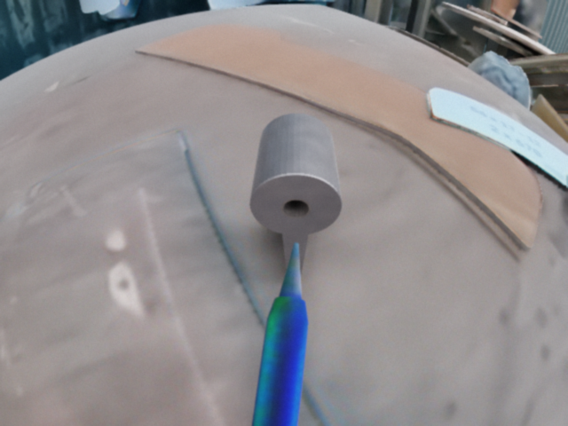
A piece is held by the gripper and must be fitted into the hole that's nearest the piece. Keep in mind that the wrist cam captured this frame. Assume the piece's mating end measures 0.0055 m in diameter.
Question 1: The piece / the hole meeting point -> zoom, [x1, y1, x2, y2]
[200, 160, 360, 320]
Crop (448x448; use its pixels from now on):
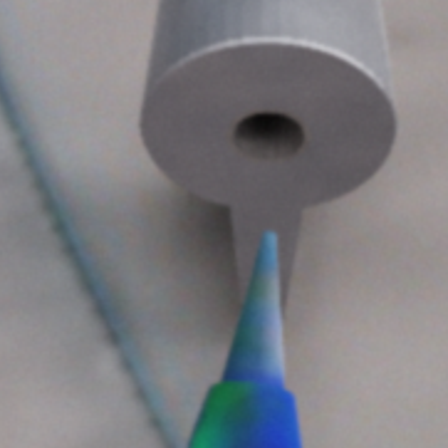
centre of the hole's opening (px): (268, 137)
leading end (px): (269, 234)
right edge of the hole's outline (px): (304, 137)
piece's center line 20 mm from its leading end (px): (250, 409)
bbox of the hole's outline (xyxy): [232, 112, 304, 159]
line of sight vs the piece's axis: 61.6°
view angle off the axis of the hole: 49.1°
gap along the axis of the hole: 12.3 mm
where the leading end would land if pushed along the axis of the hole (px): (270, 149)
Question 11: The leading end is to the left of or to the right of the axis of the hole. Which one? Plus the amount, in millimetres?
right, 0.2 mm
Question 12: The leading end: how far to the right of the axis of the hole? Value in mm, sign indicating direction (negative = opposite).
0.2
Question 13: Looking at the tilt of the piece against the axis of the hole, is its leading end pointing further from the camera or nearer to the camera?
nearer
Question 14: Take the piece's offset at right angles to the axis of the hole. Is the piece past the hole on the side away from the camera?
Yes
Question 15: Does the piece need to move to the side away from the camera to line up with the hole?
No
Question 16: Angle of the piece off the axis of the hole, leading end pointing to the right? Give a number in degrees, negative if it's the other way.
4.6
